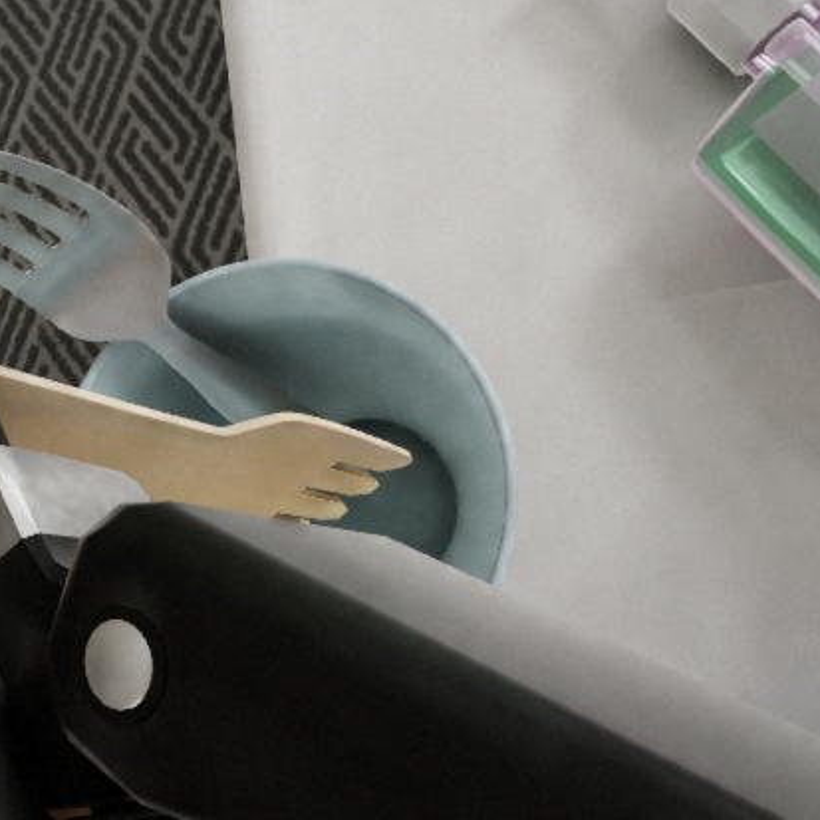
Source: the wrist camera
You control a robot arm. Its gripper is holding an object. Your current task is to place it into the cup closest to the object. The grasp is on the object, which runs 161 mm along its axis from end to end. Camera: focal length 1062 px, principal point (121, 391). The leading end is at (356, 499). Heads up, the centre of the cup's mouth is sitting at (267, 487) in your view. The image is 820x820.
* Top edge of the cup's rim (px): (263, 267)
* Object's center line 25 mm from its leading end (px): (285, 485)
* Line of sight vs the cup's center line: 13.9 degrees
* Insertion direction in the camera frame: [0.37, 0.12, 0.92]
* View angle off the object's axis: 27.3 degrees
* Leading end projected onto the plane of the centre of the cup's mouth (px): (360, 500)

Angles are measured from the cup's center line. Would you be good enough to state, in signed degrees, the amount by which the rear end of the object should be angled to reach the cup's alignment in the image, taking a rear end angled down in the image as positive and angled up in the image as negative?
+3.8°

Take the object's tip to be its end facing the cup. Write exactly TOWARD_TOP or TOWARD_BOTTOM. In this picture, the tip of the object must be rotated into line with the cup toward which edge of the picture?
TOWARD_TOP

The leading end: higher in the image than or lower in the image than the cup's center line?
Lower

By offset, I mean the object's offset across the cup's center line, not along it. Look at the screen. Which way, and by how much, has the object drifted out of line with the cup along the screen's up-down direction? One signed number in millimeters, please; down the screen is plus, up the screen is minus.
+2.7 mm

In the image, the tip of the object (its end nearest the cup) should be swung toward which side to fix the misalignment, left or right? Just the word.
left

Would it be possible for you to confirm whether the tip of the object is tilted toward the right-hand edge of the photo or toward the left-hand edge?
It is tilted toward the right-hand edge.
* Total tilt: 18.1 degrees
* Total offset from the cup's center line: 0.0177 m
